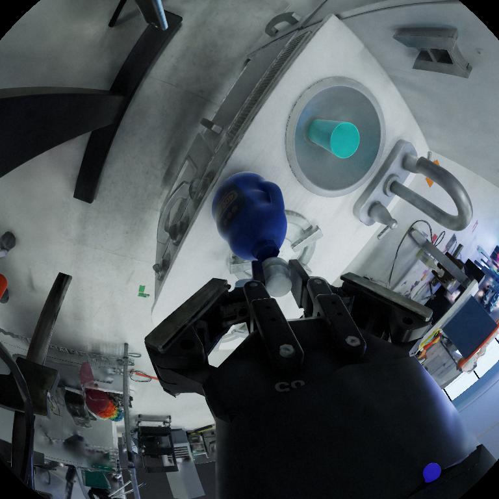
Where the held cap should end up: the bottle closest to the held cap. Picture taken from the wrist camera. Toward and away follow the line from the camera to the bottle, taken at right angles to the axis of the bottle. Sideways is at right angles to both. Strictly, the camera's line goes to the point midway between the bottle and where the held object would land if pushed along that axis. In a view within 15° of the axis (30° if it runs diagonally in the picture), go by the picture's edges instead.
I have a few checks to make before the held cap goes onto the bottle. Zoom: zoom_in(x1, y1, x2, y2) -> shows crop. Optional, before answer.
zoom_in(220, 220, 320, 320)
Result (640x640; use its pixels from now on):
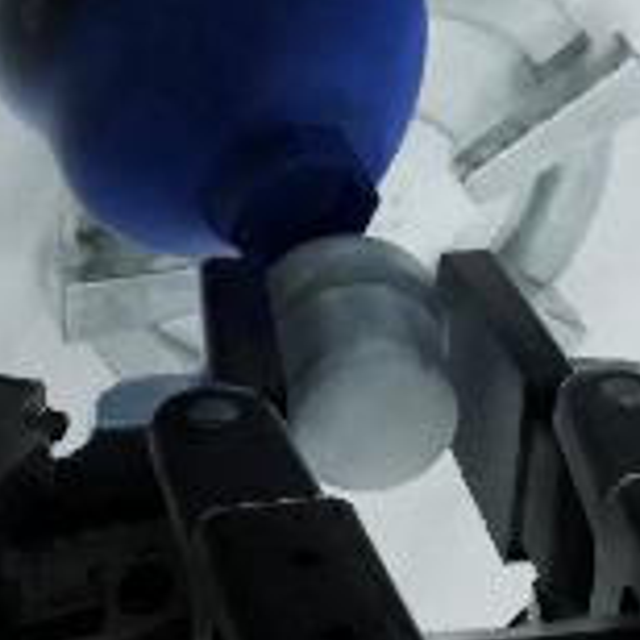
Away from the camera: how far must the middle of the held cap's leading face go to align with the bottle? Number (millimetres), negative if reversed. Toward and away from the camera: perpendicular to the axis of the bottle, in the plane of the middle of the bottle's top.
-11.7
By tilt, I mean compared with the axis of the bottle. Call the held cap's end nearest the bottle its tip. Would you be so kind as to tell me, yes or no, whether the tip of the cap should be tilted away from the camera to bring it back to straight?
No
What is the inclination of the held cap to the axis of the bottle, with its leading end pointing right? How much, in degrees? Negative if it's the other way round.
5
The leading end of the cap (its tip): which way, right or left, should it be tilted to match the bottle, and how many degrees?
Left, 5°
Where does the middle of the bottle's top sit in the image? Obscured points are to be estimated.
(306, 218)
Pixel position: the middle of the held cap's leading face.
(342, 321)
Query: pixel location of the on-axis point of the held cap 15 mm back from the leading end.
(363, 385)
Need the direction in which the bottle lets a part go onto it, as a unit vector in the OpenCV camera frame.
[-0.28, -0.59, 0.76]
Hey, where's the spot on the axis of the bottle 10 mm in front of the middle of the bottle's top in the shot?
(335, 270)
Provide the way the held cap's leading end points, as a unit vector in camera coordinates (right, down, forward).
[-0.06, -0.40, 0.91]
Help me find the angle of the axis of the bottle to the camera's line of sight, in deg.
44
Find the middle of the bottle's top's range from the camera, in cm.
17.4 cm
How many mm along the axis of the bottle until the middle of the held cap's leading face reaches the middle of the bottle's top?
7.1 mm
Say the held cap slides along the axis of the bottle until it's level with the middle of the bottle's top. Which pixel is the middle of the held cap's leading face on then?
(322, 285)
